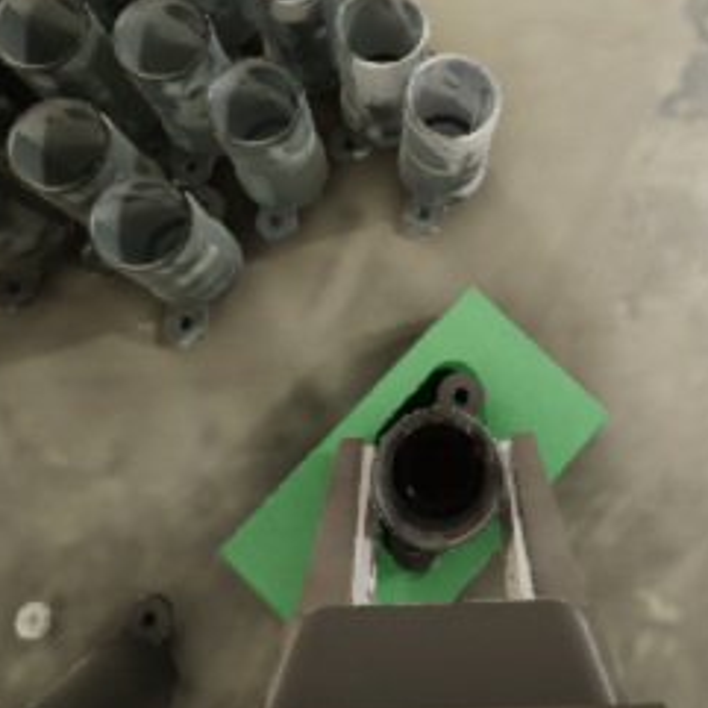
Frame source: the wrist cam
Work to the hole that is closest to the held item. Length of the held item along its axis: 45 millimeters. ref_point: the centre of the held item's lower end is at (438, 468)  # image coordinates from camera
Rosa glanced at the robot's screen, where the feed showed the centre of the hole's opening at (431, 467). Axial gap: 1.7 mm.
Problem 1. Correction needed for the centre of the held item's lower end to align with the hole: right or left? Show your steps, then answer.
Leading end at (438, 468), hole at (431, 467)
Gap along the axis ≈ 1.7 mm
Pushed straight in, it lands at (438, 467)
Its miss has a component of 7.2 px right
Scale that way ≈ 4.61 px/mm
Offset = 7.2 / 4.61 = 1.6 mm
Final answer: left

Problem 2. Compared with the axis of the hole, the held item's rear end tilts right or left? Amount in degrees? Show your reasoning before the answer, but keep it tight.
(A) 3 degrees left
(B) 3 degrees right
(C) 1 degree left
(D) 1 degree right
Leading end at (438, 468)
30 mm back along its center line: (438, 473)
If it were straight, that would be at (448, 479)
The difference has a component of 10.2 px left
At about 5.69 px/mm, that's 10.2 / 5.69 = 1.8 mm
Its rear end leans asin(1.8 / 30) = 3° that way, so its leading end points right
Final answer: A

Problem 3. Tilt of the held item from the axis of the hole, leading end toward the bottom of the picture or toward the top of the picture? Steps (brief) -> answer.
Leading end at (438, 468)
30 mm back along its center line: (438, 473)
If it were straight, that would be at (448, 479)
The difference has a component of 5.6 px toward the top of the picture
At about 5.97 px/mm, that's 5.6 / 5.97 = 0.9 mm
Its rear end leans asin(0.9 / 30) = 2° that way, so its leading end points toward the bottom of the picture
Final answer: down

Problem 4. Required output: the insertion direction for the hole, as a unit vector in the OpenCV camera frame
[-0.06, 0.24, 0.97]

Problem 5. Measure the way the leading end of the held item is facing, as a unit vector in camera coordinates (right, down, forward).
[0.00, 0.27, 0.96]

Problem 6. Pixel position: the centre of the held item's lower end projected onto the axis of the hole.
(431, 467)
